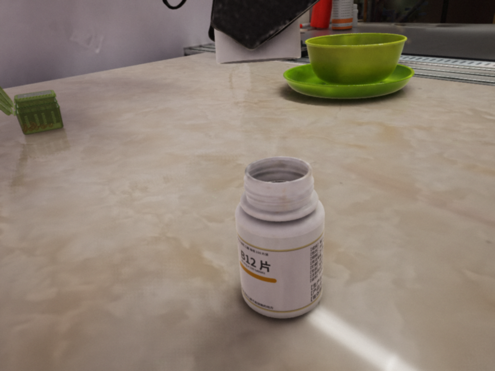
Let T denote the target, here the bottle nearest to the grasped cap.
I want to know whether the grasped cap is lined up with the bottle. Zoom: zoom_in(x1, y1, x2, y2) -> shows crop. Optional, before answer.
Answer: zoom_in(160, 0, 410, 250)
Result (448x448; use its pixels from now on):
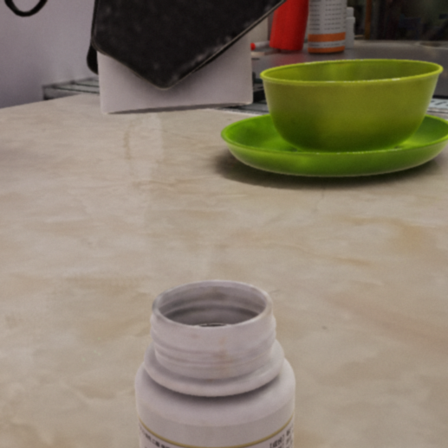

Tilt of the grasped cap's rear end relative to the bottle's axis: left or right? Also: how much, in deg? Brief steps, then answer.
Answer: Bottom at (176, 108)
10 mm back along its center line: (173, 52)
If it were straight, that would be at (174, 52)
The difference has a component of 0.9 px left
At about 5.42 px/mm, that's 0.9 / 5.42 = 0.2 mm
Its rear end leans asin(0.2 / 10) = 1° that way, so its bottom points right
Final answer: left, 1 degree

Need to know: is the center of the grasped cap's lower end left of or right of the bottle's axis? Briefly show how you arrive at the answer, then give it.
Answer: Bottom at (176, 108), bottle at (211, 302)
Gap along the axis ≈ 36.9 mm
Pushed straight on, it lands at (185, 287)
Its miss has a component of 26.1 px left
Scale that way ≈ 4.83 px/mm
Offset = 26.1 / 4.83 = 5.4 mm
Final answer: left

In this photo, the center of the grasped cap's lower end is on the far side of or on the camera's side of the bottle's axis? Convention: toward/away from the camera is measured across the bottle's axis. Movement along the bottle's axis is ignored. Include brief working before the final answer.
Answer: Bottom at (176, 108), bottle at (211, 302)
Gap along the axis ≈ 36.9 mm
Pushed straight on, it lands at (185, 287)
Its miss has a component of 15.8 px away from the camera
Scale that way ≈ 1.93 px/mm
Offset = 15.8 / 1.93 = 8.2 mm
Final answer: far side

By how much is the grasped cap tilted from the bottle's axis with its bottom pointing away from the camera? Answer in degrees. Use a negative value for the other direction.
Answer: -11

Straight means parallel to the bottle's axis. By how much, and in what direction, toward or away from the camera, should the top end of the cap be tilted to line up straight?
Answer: 11° toward the camera
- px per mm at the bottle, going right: 5.0
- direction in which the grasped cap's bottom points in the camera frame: [0.07, 0.96, 0.27]
